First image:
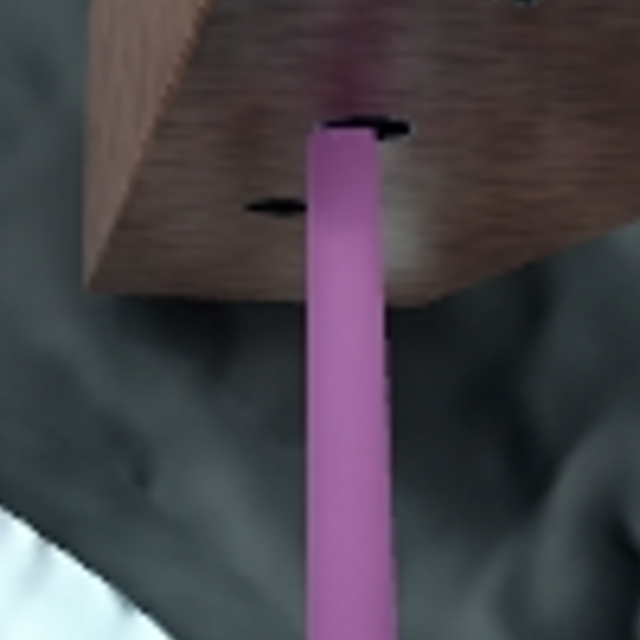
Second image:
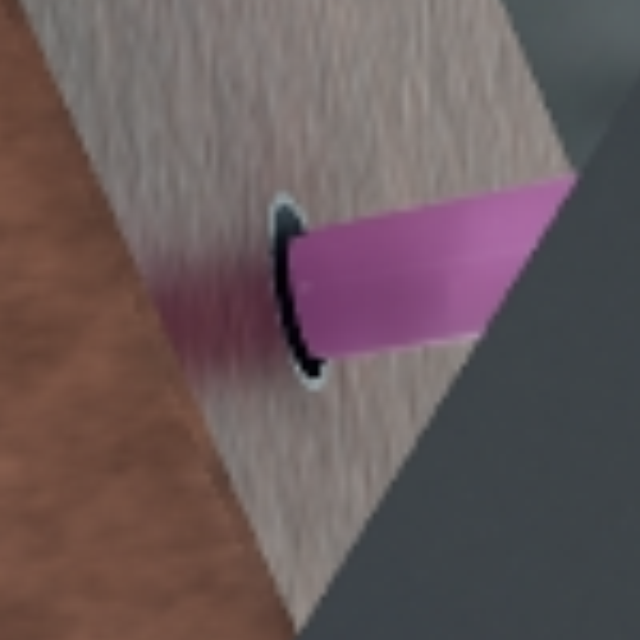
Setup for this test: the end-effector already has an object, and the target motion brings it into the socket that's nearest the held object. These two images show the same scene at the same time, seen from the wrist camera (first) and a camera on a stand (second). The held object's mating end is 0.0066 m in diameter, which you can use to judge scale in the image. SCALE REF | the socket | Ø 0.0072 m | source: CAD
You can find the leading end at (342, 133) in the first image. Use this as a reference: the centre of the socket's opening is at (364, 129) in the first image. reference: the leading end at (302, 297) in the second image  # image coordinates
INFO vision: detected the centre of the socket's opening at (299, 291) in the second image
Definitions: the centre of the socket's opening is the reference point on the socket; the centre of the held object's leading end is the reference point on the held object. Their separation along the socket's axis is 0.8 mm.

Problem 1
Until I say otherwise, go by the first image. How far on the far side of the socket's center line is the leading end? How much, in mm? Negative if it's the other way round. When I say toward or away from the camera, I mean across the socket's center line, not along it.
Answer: -2.2
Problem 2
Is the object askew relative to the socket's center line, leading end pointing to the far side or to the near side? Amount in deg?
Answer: Near side, 4°
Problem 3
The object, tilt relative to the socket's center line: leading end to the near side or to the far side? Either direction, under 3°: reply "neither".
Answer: Near side
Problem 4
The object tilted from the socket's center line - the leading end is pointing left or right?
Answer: Left
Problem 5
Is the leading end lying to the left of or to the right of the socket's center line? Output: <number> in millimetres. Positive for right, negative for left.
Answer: -1.7
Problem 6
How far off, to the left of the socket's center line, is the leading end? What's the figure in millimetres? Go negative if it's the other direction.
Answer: 1.7
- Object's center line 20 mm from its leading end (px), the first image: (346, 397)
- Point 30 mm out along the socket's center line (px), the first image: (351, 514)
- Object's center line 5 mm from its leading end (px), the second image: (424, 276)
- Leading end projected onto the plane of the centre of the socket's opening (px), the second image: (282, 301)
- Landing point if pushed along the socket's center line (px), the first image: (342, 122)
